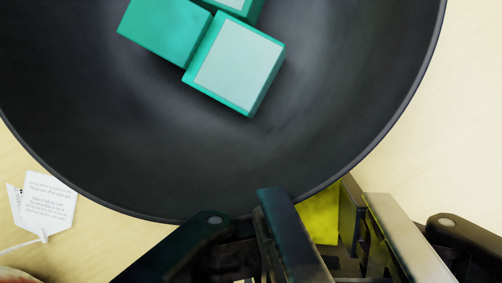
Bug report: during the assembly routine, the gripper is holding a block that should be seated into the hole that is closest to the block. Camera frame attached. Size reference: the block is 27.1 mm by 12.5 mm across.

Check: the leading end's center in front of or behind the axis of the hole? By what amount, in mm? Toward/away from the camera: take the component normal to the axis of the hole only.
behind, 6 mm
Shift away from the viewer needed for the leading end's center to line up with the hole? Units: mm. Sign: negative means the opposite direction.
-6
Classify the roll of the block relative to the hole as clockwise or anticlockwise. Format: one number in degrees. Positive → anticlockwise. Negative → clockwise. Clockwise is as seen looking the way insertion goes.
0
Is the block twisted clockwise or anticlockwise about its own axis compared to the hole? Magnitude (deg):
0°
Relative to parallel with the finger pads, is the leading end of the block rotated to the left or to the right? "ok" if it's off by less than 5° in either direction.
ok
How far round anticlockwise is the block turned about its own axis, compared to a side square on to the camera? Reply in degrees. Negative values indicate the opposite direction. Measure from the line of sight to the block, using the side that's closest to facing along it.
+1
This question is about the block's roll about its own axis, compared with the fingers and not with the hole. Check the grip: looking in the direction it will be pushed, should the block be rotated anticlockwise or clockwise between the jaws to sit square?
It should be rotated anticlockwise between the jaws.
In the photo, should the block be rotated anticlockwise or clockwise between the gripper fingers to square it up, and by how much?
It should be rotated 10° anticlockwise between the fingers.
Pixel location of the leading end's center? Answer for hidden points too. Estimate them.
[305, 238]
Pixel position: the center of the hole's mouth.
[305, 259]
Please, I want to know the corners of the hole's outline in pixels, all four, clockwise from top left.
[272, 249], [338, 256], [341, 270], [269, 262]
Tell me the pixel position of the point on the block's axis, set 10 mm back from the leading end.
[307, 216]
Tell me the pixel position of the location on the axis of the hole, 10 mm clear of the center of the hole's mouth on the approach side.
[306, 237]
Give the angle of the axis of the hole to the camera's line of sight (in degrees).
68°
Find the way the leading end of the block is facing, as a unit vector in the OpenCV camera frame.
[-0.05, 0.99, 0.10]
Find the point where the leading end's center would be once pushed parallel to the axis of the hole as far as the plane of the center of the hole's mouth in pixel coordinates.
[304, 254]
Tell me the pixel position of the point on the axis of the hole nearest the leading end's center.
[306, 242]
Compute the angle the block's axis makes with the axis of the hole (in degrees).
1°
